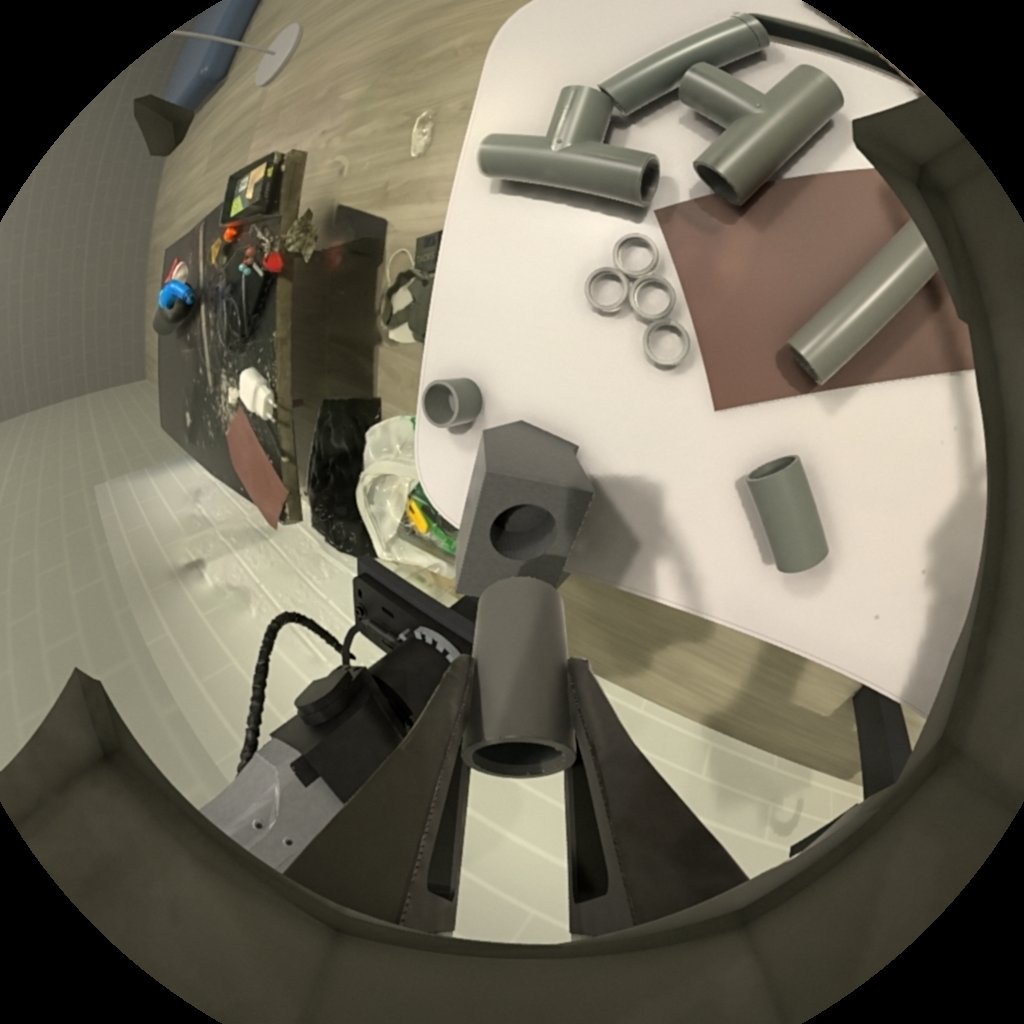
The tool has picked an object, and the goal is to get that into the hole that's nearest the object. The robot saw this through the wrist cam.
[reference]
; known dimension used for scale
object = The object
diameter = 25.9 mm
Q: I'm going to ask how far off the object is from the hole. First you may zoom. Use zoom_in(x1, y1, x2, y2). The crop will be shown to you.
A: zoom_in(300, 460, 680, 840)
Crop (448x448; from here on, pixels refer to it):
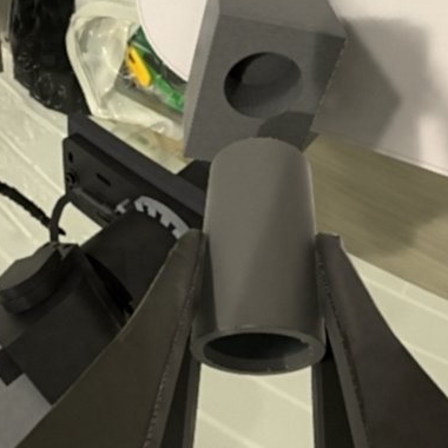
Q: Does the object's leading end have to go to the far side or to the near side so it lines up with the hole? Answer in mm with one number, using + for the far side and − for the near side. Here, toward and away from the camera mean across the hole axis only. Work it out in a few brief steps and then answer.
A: Leading end at (260, 173), hole at (263, 86)
Gap along the axis ≈ 45.6 mm
Pushed straight in, it lands at (245, 75)
Its miss has a component of 13.9 px to the near side
Scale that way ≈ 2.42 px/mm
Offset = 13.9 / 2.42 = 5.7 mm
=> 5.7
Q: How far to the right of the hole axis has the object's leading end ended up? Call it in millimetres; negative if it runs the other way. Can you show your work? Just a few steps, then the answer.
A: Leading end at (260, 173), hole at (263, 86)
Gap along the axis ≈ 45.6 mm
Pushed straight in, it lands at (245, 75)
Its miss has a component of 16.5 px left
Scale that way ≈ 2.95 px/mm
Offset = 16.5 / 2.95 = 5.6 mm
=> -5.6
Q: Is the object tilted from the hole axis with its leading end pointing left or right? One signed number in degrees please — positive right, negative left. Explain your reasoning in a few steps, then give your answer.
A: Leading end at (260, 173)
50 mm back along its center line: (257, 353)
If it were straight, that would be at (288, 351)
The difference has a component of 30.5 px left
At about 5.22 px/mm, that's 30.5 / 5.22 = 5.8 mm
Its back end leans asin(5.8 / 50) = 7° that way, so its leading end points right
=> 7
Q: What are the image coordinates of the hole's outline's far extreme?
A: (269, 117)
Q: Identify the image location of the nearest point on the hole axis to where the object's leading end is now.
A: (283, 184)
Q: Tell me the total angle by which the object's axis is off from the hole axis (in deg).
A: 7°
